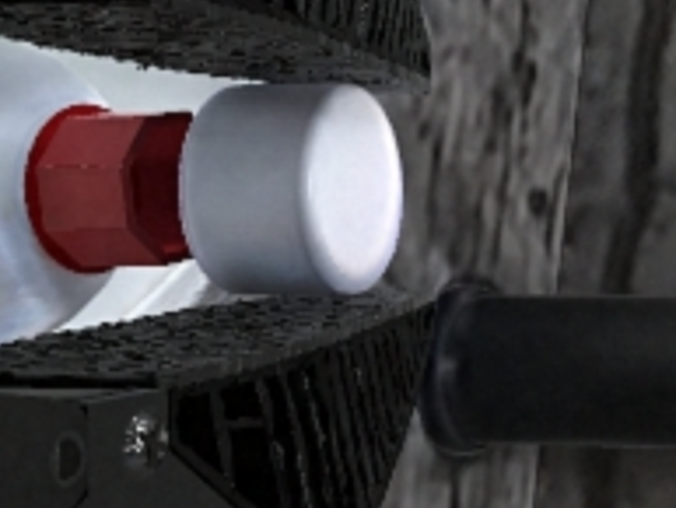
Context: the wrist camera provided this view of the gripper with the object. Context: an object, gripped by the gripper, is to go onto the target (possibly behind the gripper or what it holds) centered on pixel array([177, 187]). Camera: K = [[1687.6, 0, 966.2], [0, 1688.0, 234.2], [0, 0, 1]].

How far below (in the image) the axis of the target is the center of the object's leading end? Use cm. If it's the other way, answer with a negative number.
0.04

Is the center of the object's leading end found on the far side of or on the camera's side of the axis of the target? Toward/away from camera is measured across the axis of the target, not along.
camera's side

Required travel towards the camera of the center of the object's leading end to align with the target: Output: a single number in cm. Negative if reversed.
-0.37

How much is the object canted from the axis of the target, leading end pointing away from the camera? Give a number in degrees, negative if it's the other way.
-8.9

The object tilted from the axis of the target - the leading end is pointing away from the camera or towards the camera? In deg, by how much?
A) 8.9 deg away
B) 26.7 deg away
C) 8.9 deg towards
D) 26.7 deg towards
C

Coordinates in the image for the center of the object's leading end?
(231, 190)

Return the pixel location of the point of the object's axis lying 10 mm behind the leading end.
(319, 190)

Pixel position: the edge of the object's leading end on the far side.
(284, 188)

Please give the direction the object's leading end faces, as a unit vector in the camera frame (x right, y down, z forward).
[-1.00, 0.00, 0.09]

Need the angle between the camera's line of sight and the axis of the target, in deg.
50.7

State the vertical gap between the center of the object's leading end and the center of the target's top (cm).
1.00

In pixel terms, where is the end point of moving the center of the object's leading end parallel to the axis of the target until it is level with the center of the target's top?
(154, 191)

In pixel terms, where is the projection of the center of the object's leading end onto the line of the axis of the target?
(253, 185)

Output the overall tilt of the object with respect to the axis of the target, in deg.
8.9
